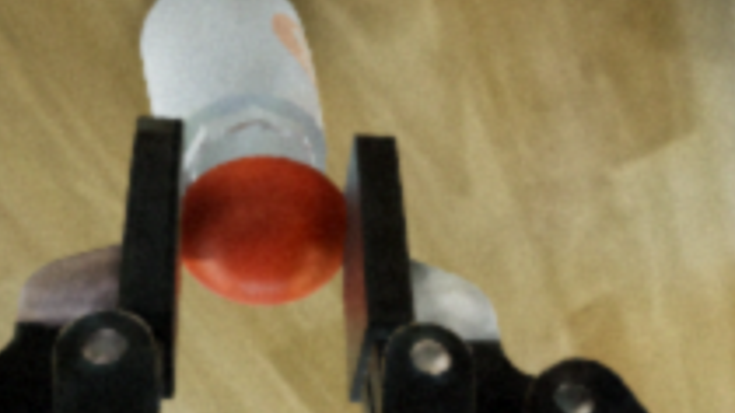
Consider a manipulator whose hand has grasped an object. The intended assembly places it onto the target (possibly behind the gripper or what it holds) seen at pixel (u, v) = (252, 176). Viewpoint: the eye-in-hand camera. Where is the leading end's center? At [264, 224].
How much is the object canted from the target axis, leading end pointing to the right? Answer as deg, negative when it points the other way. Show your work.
Leading end at [264, 224]
10 mm back along its center line: [265, 264]
If it were straight, that would be at [272, 262]
The difference has a component of 7.8 px to the left
At about 6.26 px/mm, that's 7.8 / 6.26 = 1.2 mm
Its rear end leans asin(1.2 / 10) = 7° that way, so its leading end points to the right
So: +7
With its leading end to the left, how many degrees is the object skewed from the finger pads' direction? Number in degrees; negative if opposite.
0
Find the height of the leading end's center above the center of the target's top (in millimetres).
11.9
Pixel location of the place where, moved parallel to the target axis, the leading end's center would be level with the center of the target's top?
[255, 184]
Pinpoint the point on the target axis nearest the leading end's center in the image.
[261, 216]
